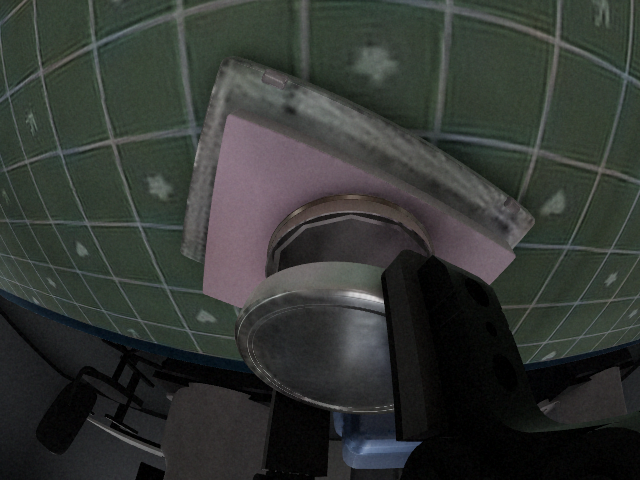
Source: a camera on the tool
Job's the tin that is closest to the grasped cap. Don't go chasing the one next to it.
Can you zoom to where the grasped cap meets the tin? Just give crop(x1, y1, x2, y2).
crop(160, 90, 510, 440)
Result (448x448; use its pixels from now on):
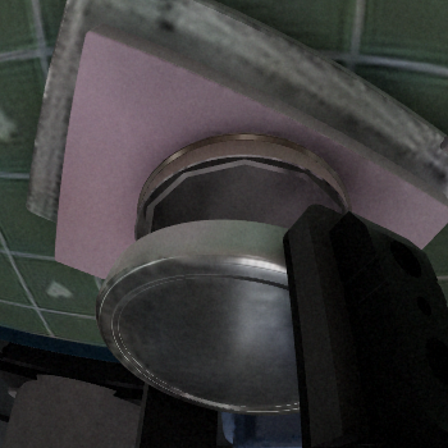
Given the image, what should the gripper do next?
Tilt the grasped cap's back end 7 deg right and 3 deg to the far side, pivoting on its leading end. Then slide it straight on.
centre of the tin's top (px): (243, 249)
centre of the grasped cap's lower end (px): (240, 329)
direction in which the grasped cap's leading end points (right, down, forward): [0.21, -0.55, 0.81]
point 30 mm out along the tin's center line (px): (241, 340)
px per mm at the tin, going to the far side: 2.4
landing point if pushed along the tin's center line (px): (242, 248)
